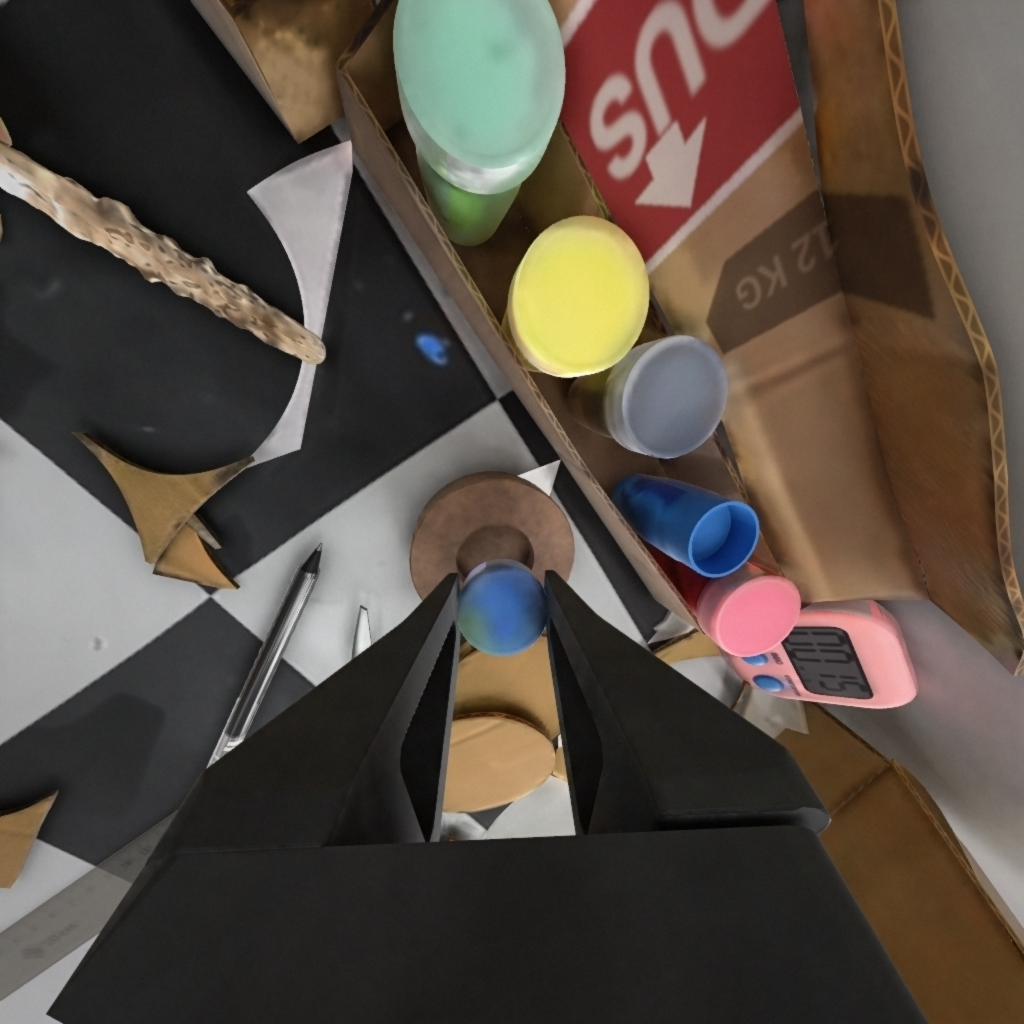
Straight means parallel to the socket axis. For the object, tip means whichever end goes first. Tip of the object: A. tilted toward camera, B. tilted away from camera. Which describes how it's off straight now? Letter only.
B
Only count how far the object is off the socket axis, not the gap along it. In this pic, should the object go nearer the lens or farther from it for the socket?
Nearer
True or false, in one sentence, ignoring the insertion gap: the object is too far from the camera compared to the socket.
True, it is too far from the camera.
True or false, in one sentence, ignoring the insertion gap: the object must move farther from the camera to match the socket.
False, it must not move farther from the camera.
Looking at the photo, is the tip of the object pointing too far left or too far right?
It's pointing too far right.
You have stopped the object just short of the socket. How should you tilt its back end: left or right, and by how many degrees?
Right, 3°
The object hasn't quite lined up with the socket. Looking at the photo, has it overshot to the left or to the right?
It has overshot to the left.
